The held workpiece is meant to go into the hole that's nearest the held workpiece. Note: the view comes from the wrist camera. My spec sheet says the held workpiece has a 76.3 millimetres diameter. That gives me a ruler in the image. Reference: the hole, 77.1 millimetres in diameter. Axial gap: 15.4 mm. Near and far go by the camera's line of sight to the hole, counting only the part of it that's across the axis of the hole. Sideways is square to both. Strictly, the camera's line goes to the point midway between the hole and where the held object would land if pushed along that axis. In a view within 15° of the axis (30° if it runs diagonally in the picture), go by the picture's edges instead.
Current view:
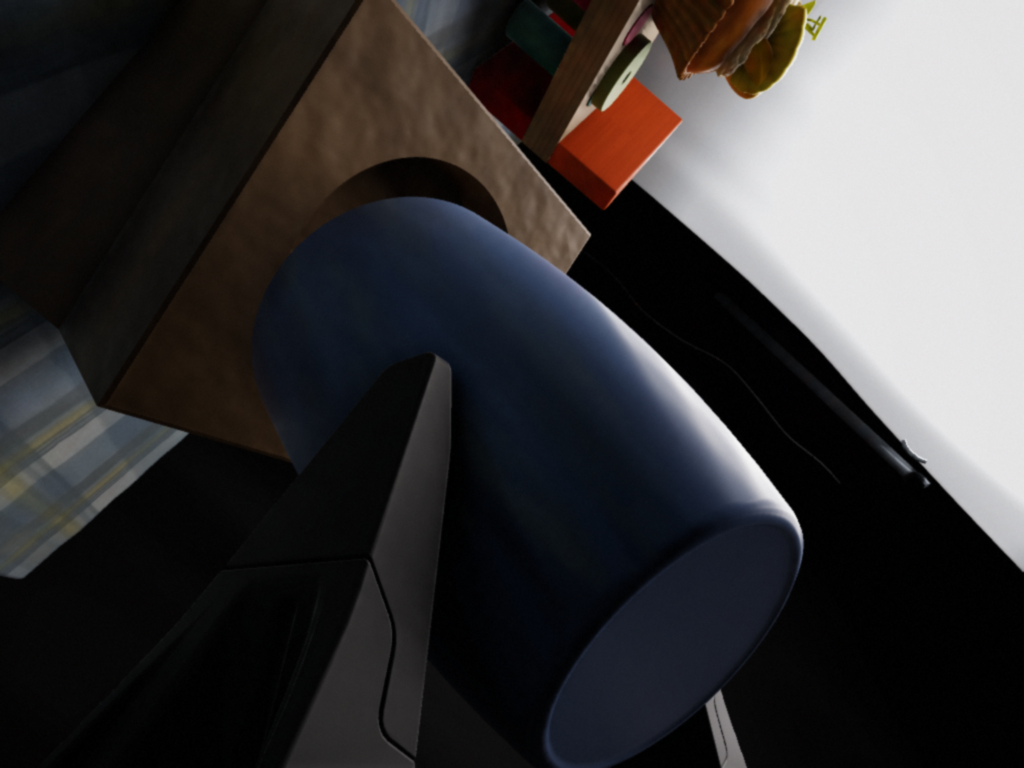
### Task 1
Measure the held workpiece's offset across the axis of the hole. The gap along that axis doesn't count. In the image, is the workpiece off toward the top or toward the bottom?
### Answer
Bottom
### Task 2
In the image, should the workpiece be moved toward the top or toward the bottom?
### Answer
Top
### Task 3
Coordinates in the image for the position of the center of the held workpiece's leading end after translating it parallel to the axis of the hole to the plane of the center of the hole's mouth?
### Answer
(374, 319)
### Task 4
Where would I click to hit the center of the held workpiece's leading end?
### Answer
(403, 340)
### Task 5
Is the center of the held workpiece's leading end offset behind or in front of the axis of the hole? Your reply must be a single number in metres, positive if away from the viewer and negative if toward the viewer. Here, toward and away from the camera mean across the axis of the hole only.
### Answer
-0.0059
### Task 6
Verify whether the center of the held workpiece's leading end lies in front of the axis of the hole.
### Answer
Yes
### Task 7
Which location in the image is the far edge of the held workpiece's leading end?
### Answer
(491, 398)
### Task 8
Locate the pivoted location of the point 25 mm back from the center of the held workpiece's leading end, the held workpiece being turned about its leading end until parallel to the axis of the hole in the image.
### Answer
(459, 380)
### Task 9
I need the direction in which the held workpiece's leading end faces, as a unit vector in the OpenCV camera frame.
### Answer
[-0.51, -0.47, 0.72]
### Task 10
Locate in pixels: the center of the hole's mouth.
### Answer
(409, 296)
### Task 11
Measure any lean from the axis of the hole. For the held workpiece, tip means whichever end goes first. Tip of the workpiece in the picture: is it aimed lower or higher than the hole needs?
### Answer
higher
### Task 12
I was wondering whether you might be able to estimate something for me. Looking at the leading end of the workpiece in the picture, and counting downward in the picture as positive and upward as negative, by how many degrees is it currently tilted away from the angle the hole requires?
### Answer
-7°
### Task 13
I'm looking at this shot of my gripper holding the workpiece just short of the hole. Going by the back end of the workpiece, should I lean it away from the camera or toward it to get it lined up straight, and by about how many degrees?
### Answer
Away from the camera, 8°
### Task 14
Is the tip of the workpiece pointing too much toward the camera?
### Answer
No
